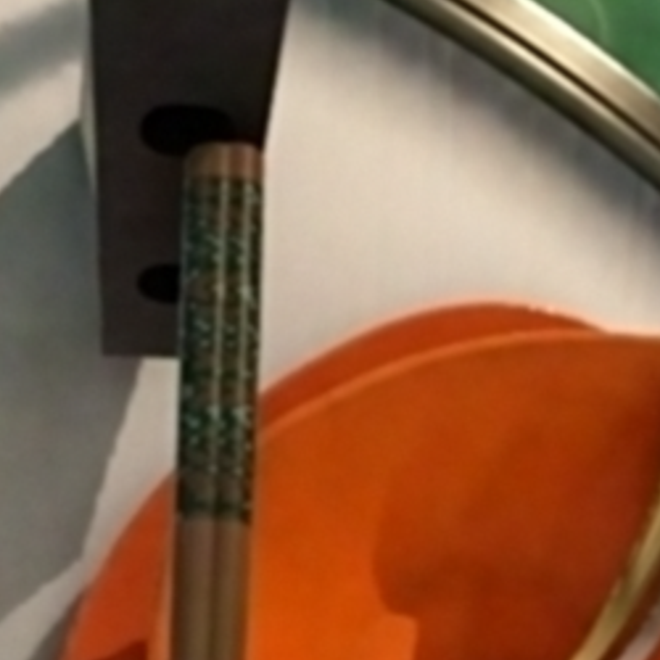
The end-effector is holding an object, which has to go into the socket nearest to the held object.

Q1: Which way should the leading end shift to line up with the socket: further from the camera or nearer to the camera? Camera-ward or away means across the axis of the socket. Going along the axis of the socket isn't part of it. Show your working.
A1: Leading end at (225, 157), socket at (187, 131)
Gap along the axis ≈ 5.4 mm
Pushed straight in, it lands at (226, 140)
Its miss has a component of 6.7 px further from the camera
Scale that way ≈ 4.0 px/mm
Offset = 6.7 / 4.0 = 1.7 mm
Answer: Nearer

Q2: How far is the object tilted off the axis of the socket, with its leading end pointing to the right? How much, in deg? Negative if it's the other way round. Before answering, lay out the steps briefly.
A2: Leading end at (225, 157)
50 mm back along its center line: (218, 389)
If it were straight, that would be at (220, 364)
The difference has a component of 0.2 px to the left
At about 6.71 px/mm, that's 0.2 / 6.71 = 0.0 mm
Its back end leans asin(0.0 / 50) = 0° that way
Answer: 0

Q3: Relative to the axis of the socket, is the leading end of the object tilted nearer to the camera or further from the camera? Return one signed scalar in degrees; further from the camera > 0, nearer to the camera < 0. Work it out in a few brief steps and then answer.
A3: Leading end at (225, 157)
50 mm back along its center line: (218, 389)
If it were straight, that would be at (220, 364)
The difference has a component of 27.1 px further from the camera
At about 3.81 px/mm, that's 27.1 / 3.81 = 7.1 mm
Its back end leans asin(7.1 / 50) = 8° that way, so its leading end points nearer to the camera
Answer: -8
